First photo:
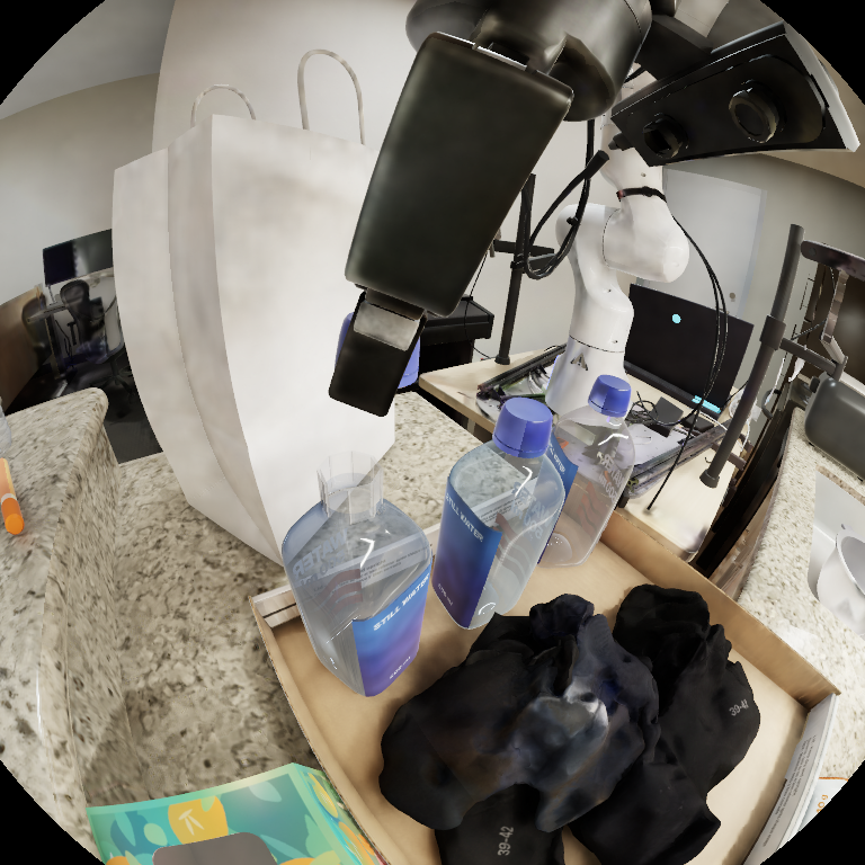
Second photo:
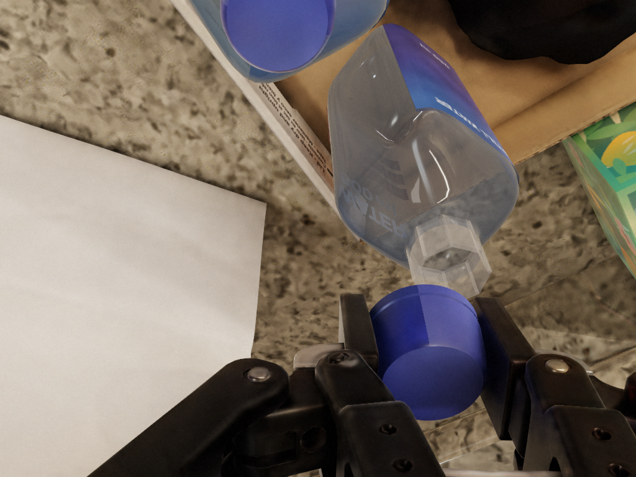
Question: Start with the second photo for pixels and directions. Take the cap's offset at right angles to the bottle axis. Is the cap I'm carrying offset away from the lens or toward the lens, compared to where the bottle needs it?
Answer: It's offset toward the lens.
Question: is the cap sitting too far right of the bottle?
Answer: no
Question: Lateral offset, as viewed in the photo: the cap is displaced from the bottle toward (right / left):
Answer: Left
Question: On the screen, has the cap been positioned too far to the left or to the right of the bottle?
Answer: It has been positioned too far to the left.
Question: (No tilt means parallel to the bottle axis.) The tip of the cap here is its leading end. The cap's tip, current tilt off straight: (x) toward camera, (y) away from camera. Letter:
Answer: y
